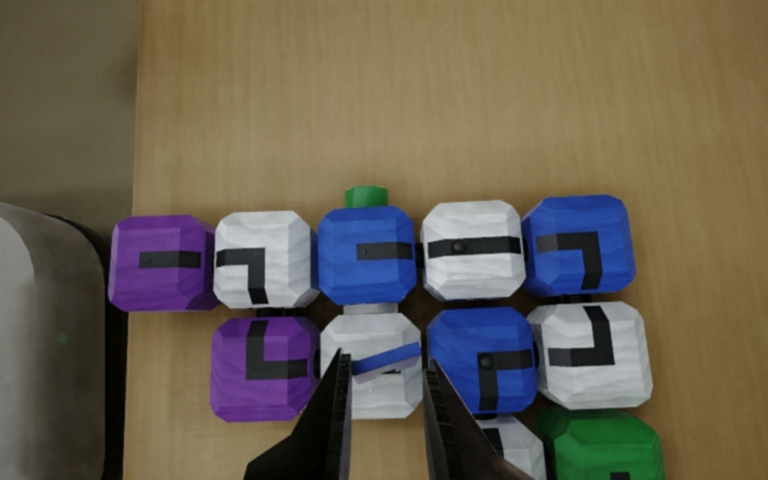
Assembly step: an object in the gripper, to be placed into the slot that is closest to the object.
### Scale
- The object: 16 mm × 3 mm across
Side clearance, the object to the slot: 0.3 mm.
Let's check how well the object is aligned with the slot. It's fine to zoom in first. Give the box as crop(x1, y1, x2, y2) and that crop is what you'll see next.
crop(300, 300, 470, 470)
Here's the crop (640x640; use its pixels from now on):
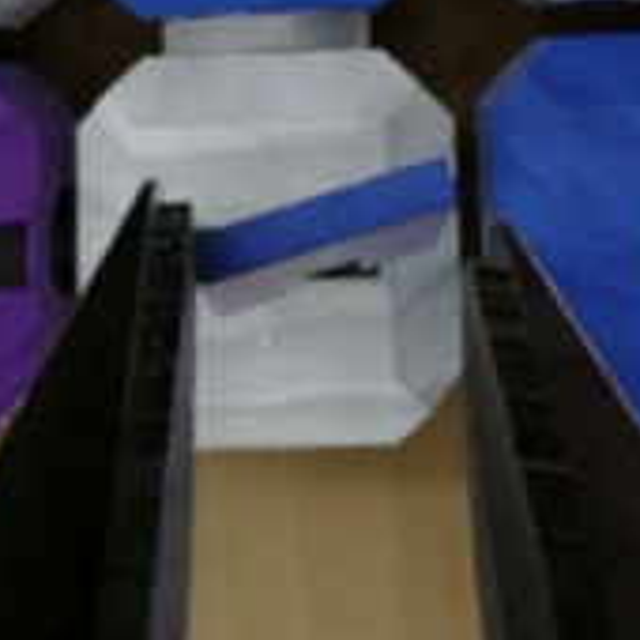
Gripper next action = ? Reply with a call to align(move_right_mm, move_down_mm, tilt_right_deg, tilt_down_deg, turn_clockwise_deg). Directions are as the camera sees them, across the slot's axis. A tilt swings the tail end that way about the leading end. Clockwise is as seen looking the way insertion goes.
align(-4.2, -0.5, -2, 13, 16)
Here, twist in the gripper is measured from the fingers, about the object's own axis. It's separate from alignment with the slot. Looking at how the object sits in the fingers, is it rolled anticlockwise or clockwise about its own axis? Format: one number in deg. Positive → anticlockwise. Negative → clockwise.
18
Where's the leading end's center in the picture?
[319, 267]
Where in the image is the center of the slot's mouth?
[262, 253]
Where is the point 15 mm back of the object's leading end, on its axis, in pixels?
[323, 236]
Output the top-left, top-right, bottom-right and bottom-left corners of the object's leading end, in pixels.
[212, 286], [415, 219], [425, 248], [221, 316]
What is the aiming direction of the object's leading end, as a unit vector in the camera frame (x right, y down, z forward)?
[-0.01, 0.40, 0.92]
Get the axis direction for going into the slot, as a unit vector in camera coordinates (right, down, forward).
[0.03, 0.17, 0.98]
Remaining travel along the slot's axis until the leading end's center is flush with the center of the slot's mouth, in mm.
Can't tell exactly when looking along the axis: probably 0 to 10 mm. A look from the side would settle it.
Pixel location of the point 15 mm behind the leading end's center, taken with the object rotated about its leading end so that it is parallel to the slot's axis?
[312, 295]
